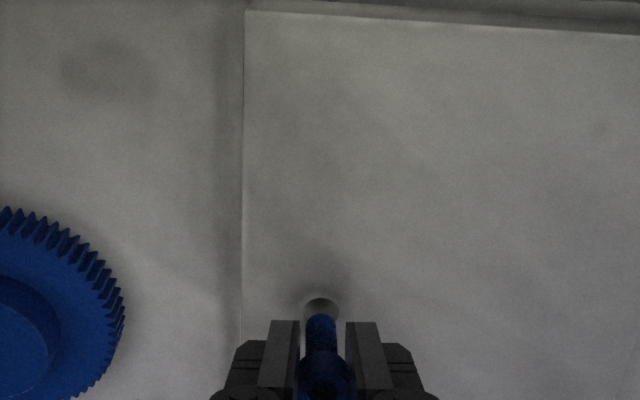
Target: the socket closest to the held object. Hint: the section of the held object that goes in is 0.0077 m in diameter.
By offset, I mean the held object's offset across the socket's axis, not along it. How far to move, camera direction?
3.2 mm toward the camera.
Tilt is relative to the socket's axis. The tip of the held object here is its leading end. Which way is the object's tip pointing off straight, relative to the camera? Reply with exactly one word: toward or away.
away
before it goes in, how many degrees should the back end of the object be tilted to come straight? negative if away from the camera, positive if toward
-5°
